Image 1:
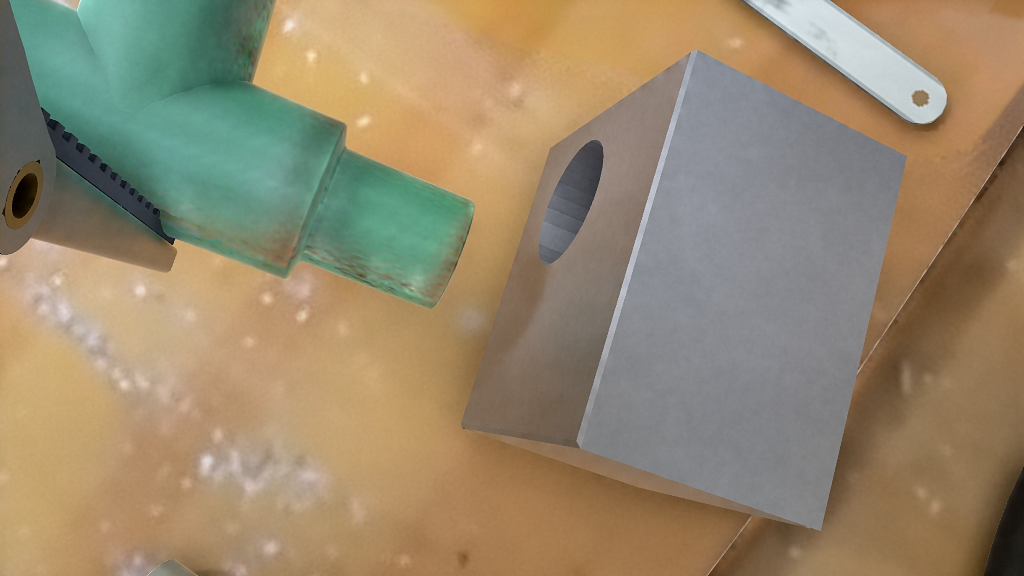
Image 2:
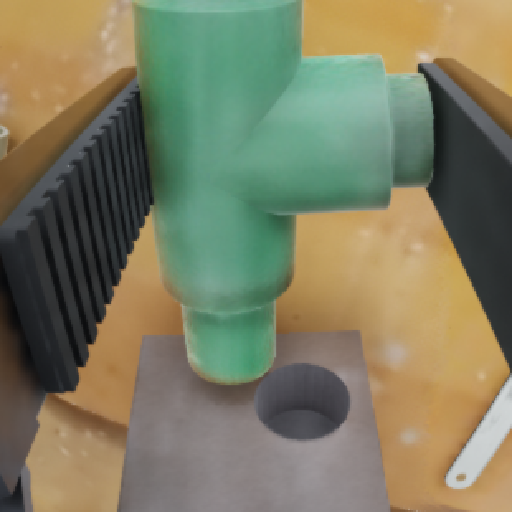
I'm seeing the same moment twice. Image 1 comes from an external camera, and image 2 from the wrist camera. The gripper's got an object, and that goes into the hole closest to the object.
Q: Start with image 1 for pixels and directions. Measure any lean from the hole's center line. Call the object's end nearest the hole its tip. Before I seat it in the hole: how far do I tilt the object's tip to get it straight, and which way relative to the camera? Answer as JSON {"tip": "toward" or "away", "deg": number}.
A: {"tip": "away", "deg": 4}

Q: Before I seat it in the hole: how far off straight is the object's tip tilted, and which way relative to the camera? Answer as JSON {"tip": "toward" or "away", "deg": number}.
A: {"tip": "toward", "deg": 4}

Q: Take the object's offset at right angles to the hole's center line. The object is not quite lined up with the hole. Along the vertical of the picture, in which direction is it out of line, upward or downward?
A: Downward

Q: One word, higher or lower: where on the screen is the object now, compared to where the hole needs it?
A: lower

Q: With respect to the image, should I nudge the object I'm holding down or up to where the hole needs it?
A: up
